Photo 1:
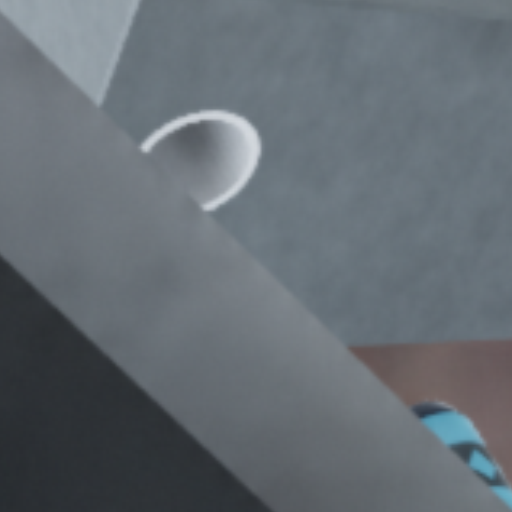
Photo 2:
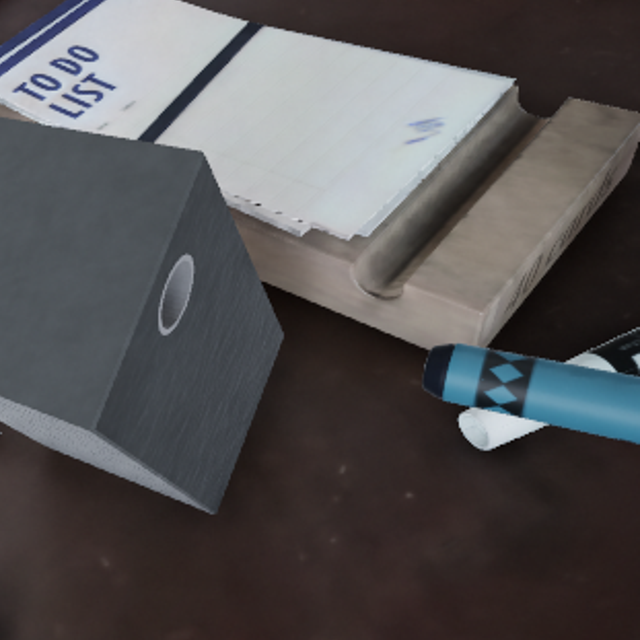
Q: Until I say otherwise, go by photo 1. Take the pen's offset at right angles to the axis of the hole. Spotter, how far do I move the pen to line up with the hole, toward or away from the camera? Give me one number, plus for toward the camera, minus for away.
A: +3.6 mm
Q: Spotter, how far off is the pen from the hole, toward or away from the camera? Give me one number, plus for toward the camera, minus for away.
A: -3.6 mm
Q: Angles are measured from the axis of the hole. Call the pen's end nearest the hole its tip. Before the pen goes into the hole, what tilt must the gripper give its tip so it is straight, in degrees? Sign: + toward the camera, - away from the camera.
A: +5°
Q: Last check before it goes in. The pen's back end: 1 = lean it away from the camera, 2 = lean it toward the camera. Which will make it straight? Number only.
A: 1
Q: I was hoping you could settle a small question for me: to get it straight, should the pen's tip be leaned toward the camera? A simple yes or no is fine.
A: Yes
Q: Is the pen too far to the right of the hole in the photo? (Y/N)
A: Y
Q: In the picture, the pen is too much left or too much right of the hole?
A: Too much right
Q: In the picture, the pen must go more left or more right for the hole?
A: More left
